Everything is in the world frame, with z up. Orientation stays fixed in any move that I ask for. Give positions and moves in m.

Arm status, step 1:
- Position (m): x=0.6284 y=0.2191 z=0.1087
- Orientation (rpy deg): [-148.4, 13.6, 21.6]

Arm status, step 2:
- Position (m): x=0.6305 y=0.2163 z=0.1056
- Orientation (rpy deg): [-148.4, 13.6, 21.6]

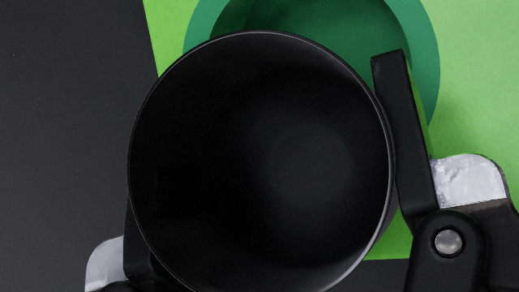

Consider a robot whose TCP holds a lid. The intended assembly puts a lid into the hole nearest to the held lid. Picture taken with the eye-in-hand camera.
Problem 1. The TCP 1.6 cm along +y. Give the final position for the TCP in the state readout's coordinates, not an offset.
x=0.6305 y=0.2323 z=0.1056

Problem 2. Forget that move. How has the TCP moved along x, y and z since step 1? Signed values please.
x=0.0021 y=-0.0028 z=-0.0031
